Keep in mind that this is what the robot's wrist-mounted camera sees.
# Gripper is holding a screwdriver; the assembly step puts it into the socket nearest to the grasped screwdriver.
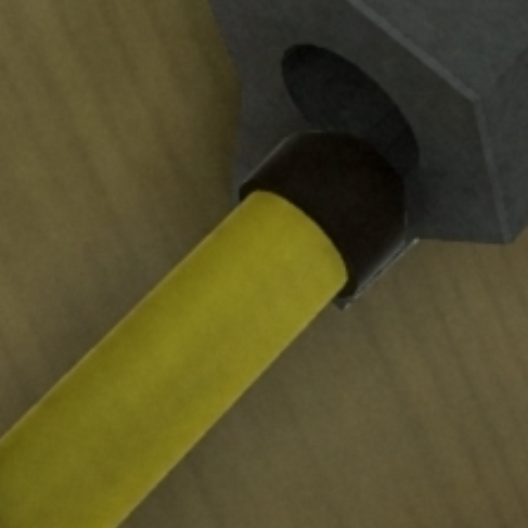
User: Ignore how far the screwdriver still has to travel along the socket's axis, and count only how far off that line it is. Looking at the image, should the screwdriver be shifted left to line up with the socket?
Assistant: Yes
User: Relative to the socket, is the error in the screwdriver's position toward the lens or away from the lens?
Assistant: Away from the lens
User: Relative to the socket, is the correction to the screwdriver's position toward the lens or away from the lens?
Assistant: Toward the lens
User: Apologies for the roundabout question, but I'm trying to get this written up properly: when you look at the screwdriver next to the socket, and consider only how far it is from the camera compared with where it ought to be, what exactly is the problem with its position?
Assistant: It's too far from the camera
